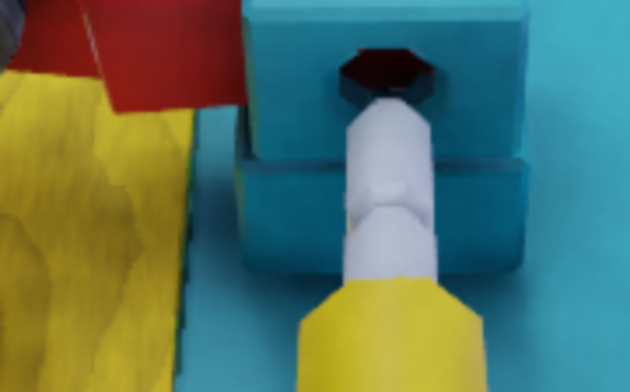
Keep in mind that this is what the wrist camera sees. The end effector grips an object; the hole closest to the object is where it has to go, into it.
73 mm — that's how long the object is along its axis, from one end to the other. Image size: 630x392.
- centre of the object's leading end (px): (388, 118)
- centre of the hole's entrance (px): (386, 91)
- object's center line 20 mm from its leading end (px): (390, 241)
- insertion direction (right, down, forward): [0.01, -0.72, 0.70]
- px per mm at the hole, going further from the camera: 6.8
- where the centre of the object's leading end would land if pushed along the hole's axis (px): (388, 91)
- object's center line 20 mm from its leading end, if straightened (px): (388, 280)
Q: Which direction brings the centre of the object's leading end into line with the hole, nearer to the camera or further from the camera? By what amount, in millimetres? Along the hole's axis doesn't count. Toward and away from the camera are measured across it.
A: 0 mm
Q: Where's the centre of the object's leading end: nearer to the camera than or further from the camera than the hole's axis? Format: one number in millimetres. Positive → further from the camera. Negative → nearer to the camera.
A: 0
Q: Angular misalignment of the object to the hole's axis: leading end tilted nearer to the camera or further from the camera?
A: further
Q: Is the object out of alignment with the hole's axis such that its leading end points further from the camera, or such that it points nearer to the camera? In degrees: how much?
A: 14 degrees further
